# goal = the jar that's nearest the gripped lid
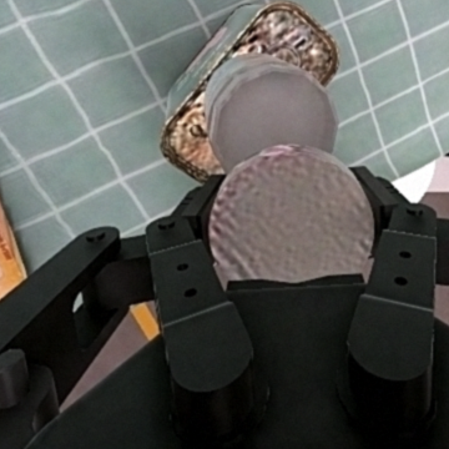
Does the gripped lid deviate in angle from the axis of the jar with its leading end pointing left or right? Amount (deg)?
15 degrees right
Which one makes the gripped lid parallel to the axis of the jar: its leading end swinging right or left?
left
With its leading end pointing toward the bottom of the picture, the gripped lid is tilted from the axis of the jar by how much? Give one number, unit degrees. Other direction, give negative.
+4
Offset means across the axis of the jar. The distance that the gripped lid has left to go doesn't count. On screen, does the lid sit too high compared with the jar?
No
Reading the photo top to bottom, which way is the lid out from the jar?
Toward the bottom
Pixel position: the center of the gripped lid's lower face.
(290, 217)
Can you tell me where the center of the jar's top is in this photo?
(278, 132)
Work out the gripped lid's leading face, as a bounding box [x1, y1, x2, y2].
[214, 144, 367, 285]
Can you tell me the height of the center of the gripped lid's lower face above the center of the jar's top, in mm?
13.1
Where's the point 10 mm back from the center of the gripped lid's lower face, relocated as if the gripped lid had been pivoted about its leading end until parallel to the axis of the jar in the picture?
(299, 234)
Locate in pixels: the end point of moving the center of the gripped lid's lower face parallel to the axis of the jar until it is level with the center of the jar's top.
(280, 199)
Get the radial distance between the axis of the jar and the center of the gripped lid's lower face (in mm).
27.7
